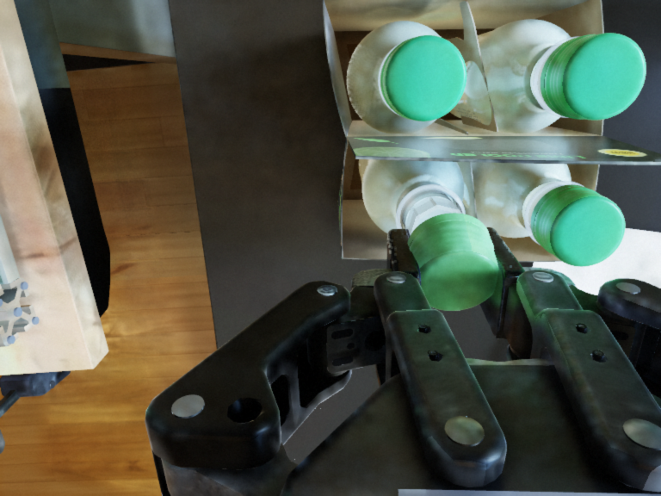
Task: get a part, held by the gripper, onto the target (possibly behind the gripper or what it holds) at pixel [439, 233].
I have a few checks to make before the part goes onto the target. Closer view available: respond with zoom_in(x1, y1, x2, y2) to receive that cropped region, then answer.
zoom_in(390, 160, 520, 290)
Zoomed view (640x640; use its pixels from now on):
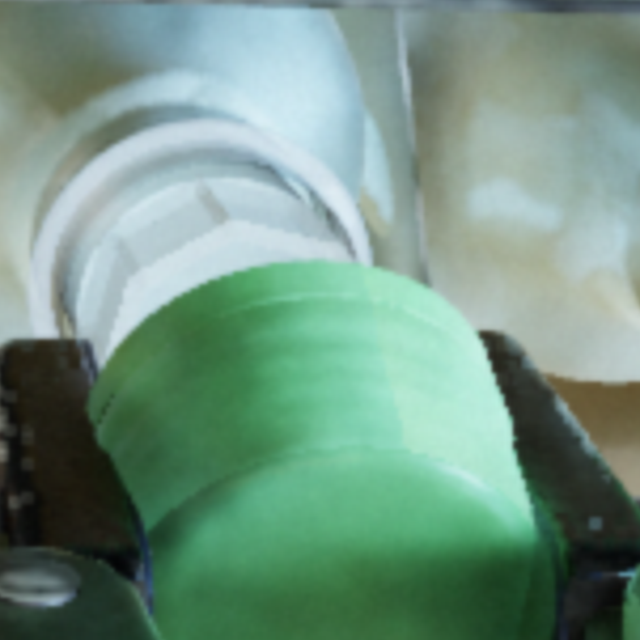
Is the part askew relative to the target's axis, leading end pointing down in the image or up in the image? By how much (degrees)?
22 degrees up
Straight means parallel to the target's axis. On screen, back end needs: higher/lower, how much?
Higher, 22°
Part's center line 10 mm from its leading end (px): (309, 525)
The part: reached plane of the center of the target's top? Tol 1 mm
No
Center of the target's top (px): (245, 361)
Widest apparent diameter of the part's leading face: 412 px
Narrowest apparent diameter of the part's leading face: 297 px
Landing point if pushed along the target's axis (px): (245, 355)
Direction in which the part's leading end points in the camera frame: [0.03, -0.66, 0.75]
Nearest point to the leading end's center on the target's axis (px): (286, 425)
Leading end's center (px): (285, 418)
